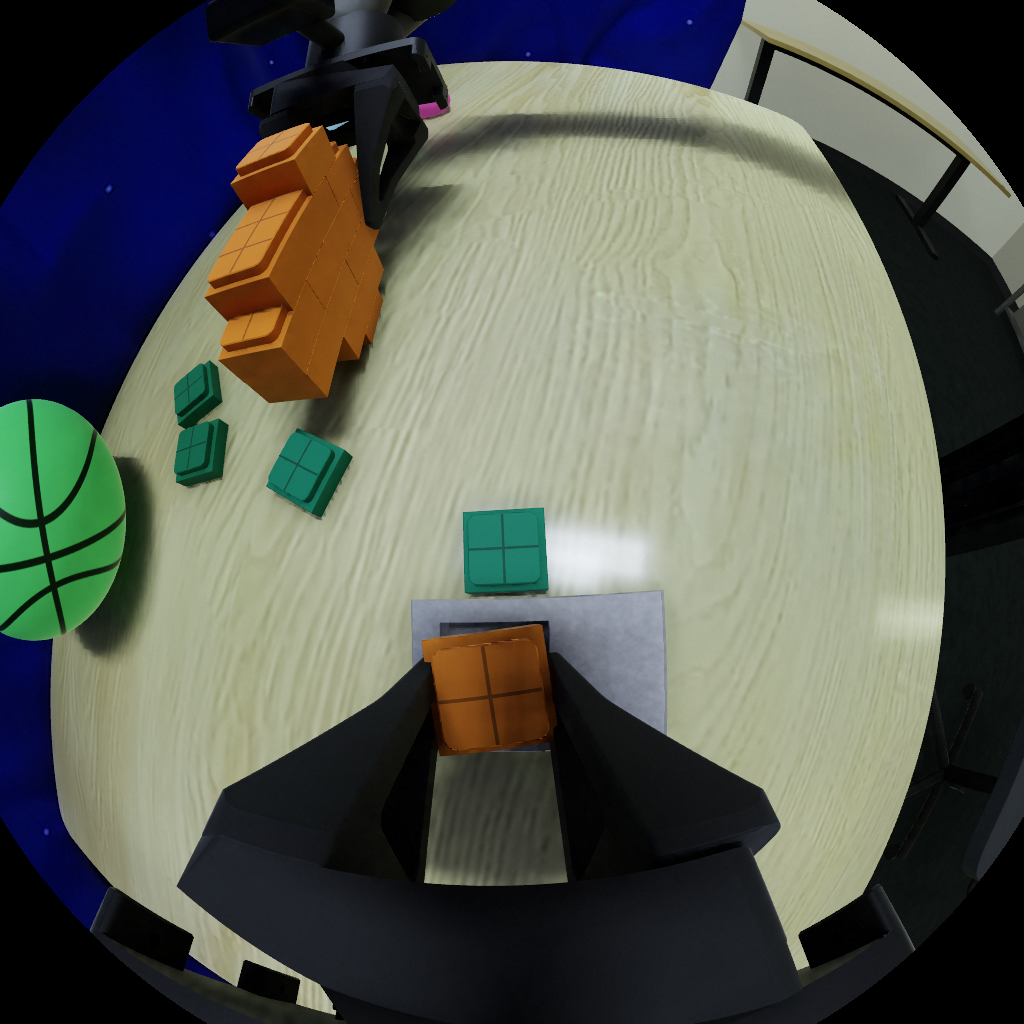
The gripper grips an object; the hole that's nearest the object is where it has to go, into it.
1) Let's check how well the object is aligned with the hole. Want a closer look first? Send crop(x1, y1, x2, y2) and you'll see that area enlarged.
crop(360, 560, 590, 790)
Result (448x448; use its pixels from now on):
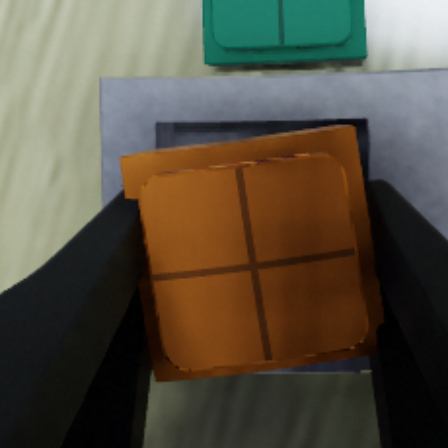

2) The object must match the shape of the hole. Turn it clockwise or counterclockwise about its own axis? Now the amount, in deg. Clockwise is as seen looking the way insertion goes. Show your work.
Across its leading end, its midline runs from (155, 250) to (356, 223)
Matched to the hole, that would run from (154, 238) to (357, 234)
So it's rolled about 7° counterclockwise
So: clockwise, 7°

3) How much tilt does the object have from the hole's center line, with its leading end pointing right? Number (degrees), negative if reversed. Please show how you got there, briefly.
Leading end at (255, 238)
20 mm back along its center line: (254, 260)
If it were straight, that would be at (238, 264)
The difference has a component of 16.1 px right
At about 7.61 px/mm, that's 16.1 / 7.61 = 2.1 mm
Its rear end leans asin(2.1 / 20) = 6° that way, so its leading end points left
So: -6
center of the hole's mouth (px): (263, 227)
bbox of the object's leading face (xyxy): [140, 124, 370, 345]

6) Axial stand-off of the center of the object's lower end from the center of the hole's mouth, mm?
Can't tell exactly from nearly end-on: roughly 0 to 11 mm. A side view would help.
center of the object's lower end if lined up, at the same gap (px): (258, 235)
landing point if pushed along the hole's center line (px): (260, 230)
